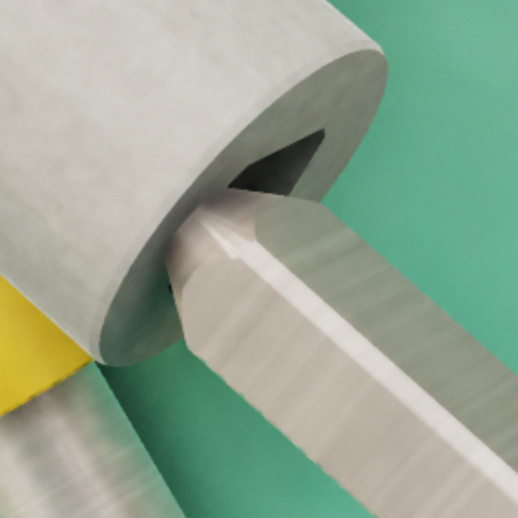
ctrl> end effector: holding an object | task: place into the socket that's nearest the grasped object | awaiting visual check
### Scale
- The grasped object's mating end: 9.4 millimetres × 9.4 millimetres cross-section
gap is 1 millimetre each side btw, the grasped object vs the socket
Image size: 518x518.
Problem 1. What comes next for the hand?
Move the object 2.7 mm up in the image and 7.7 mm away from the camera. Then guide it straight in.

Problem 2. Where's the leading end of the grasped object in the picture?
[199, 225]

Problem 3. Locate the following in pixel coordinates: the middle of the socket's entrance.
[248, 210]

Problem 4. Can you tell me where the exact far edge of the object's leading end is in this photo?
[212, 236]

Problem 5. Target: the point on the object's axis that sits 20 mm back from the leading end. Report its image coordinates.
[440, 440]

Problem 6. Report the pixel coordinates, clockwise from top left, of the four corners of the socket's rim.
[237, 170], [333, 123], [257, 246], [160, 299]

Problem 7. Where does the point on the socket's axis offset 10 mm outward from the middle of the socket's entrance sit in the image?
[362, 310]

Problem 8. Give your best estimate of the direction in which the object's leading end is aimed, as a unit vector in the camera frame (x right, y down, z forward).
[-0.75, -0.65, 0.15]

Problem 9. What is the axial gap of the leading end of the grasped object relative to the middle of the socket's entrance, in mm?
0.5 mm

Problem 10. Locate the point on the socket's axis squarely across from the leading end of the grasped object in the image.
[253, 214]

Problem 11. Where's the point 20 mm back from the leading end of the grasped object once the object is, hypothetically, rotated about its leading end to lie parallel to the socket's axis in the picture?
[441, 438]

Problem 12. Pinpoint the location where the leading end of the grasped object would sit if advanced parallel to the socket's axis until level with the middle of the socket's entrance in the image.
[193, 220]
